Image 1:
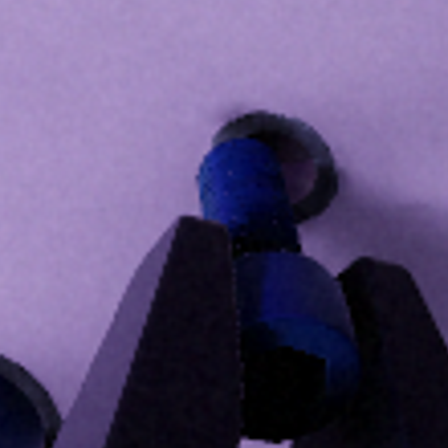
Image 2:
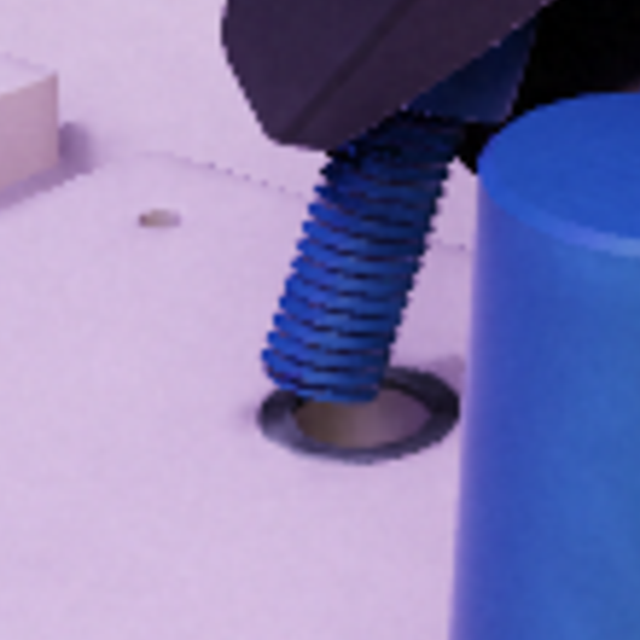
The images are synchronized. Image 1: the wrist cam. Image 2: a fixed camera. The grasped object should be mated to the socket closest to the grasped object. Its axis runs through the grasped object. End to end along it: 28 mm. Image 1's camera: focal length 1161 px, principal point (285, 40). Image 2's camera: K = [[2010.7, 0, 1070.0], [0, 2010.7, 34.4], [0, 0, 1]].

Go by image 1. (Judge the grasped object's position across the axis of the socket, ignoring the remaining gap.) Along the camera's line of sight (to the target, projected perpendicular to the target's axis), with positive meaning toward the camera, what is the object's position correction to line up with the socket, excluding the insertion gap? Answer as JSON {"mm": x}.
{"mm": -1}
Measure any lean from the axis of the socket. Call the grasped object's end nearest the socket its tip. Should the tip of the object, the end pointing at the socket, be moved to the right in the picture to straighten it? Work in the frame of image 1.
Yes
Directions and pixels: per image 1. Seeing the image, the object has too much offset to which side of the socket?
The left
